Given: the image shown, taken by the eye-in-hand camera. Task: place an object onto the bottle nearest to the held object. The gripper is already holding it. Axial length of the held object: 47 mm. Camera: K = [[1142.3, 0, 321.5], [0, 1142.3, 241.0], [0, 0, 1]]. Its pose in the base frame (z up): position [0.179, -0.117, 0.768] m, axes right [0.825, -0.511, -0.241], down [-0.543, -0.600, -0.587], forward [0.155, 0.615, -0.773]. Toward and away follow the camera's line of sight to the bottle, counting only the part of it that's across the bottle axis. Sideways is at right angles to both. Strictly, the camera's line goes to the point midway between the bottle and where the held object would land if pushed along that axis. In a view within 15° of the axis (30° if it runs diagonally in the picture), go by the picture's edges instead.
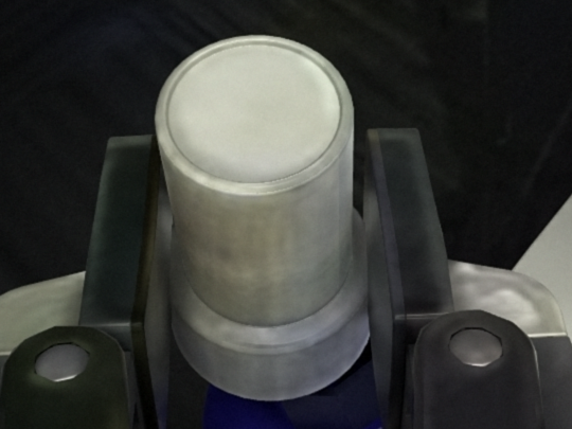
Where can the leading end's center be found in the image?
(272, 308)

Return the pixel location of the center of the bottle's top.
(319, 329)

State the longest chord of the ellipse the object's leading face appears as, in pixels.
203 px

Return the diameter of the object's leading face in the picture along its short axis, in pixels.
178 px

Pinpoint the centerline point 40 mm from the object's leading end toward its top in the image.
(258, 145)

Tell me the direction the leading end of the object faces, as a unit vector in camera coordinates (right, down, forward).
[0.00, 0.51, 0.86]

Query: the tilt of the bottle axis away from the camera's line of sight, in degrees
35°

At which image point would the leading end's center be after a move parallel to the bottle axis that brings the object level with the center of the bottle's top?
(283, 330)

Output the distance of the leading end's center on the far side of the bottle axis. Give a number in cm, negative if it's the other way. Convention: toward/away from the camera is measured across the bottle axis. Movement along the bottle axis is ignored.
0.26

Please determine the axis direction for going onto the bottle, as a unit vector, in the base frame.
[0.00, 0.00, -1.00]

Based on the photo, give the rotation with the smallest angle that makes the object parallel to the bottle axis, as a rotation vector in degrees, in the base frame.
[-13, -8, 0]

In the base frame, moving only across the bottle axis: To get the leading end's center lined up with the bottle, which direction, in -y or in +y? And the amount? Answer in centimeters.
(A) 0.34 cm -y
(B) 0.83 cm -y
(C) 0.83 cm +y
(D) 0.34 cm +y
A

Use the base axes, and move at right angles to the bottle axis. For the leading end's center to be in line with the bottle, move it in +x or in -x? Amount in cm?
+x, 0.42 cm

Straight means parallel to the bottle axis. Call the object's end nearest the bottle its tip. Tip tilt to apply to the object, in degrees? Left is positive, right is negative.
-10°

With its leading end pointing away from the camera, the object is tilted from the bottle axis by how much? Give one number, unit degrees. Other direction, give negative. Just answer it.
12

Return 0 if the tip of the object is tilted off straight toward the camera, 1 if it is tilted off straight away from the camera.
1
